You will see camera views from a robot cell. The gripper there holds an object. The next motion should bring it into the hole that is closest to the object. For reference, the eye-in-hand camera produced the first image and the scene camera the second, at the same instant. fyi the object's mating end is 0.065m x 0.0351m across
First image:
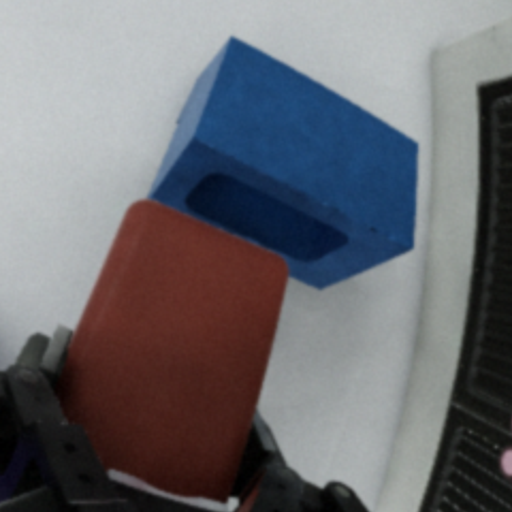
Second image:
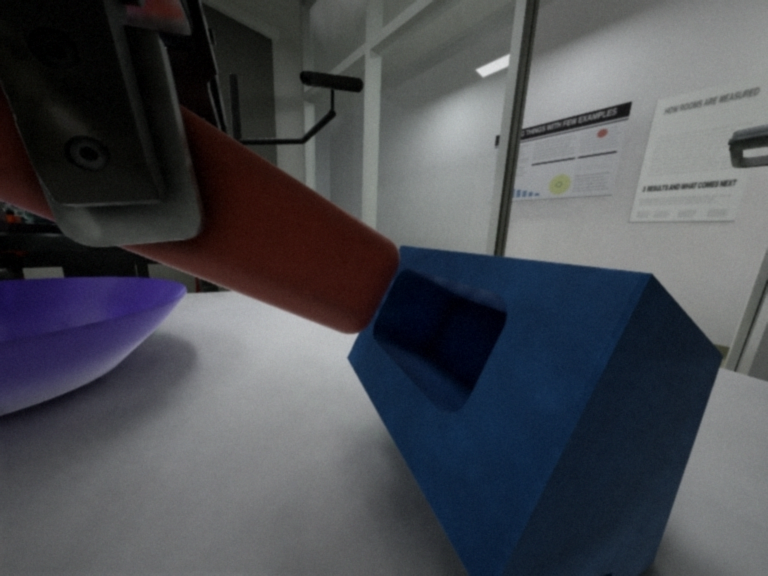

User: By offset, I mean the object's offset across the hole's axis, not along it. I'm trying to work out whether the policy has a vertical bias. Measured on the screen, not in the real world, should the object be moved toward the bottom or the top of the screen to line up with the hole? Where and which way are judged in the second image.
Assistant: Bottom
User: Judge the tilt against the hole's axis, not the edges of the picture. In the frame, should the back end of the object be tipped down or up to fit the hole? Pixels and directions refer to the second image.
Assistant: down
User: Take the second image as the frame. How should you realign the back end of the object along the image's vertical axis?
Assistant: Tilt it down
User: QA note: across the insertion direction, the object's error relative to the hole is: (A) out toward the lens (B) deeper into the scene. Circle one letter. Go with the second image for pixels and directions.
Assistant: B
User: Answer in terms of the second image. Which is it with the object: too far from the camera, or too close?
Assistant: Too far from the camera, 23.4 mm.
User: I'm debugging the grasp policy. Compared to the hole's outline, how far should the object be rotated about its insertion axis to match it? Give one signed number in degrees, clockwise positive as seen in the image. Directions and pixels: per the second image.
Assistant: 2°
